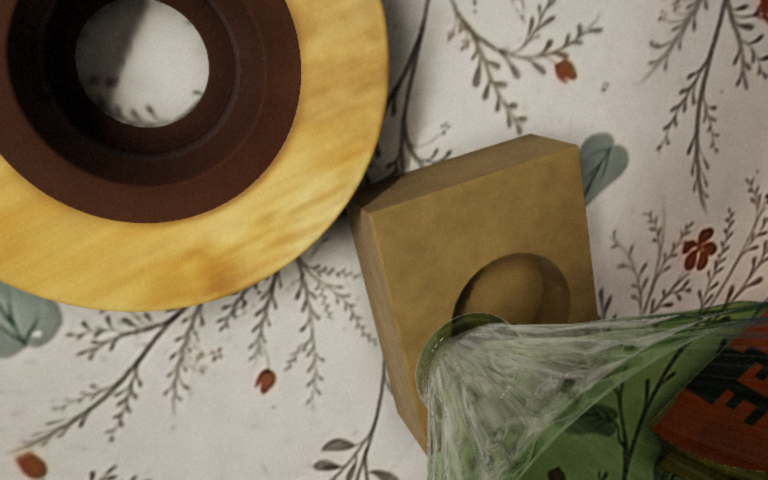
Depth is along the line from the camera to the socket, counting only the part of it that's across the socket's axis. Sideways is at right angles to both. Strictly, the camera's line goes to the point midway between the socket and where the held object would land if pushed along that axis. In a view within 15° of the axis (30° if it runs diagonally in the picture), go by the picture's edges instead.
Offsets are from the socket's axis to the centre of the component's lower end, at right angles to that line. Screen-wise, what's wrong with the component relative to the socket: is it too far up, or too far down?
It's too far down on the screen.

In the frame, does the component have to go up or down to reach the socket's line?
It has to go up in the frame.

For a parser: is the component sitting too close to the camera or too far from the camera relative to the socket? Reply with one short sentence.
It is too close to the camera.
